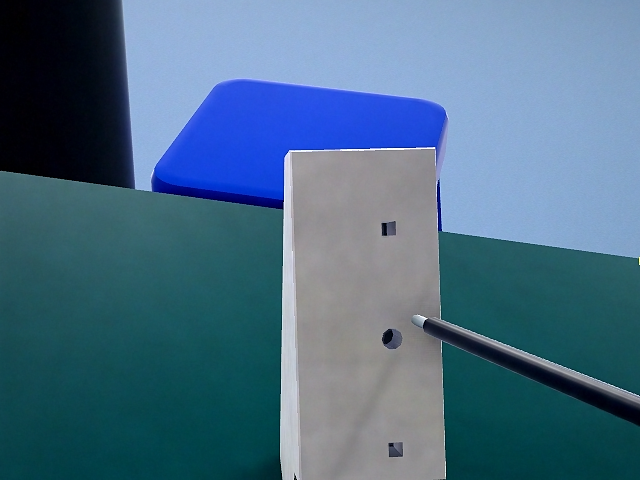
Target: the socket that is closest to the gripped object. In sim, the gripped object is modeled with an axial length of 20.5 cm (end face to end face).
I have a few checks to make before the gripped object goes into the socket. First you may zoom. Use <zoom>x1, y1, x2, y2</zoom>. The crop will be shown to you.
<zoom>350, 270, 450, 370</zoom>
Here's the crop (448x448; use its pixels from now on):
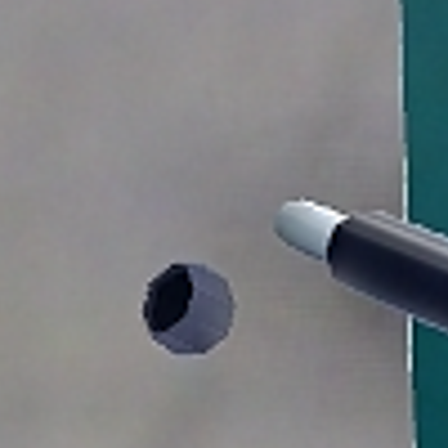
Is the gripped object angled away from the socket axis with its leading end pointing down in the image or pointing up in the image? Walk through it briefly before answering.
Leading end at [295, 222]
10 mm back along its center line: [365, 251]
If it were straight, that would be at [333, 234]
The difference has a component of 17.1 px down in the image
At about 20.43 px/mm, that's 17.1 / 20.43 = 0.8 mm
Its tail end leans asin(0.8 / 10) = 5° that way, so its leading end points up in the image
=> up
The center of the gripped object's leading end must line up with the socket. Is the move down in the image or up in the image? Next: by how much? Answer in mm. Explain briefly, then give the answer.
Leading end at [295, 222], socket at [189, 308]
Gap along the axis ≈ 2.6 mm
Pushed straight in, it lands at [286, 219]
Its miss has a component of 88.6 px up in the image
Scale that way ≈ 19.44 px/mm
Offset = 88.6 / 19.44 = 4.6 mm
=> down, 4.6 mm
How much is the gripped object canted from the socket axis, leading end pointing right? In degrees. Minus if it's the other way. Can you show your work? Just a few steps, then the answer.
Leading end at [295, 222]
10 mm back along its center line: [365, 251]
If it were straight, that would be at [333, 234]
The difference has a component of 32.1 px right
At about 20.11 px/mm, that's 32.1 / 20.11 = 1.6 mm
Its tail end leans asin(1.6 / 10) = 9° that way, so its leading end points left
=> -9
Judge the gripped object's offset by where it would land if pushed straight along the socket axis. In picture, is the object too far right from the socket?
Yes
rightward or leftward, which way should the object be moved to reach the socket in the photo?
leftward
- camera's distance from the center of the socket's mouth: 25.1 cm
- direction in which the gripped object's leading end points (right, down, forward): [-0.26, -0.07, 0.96]
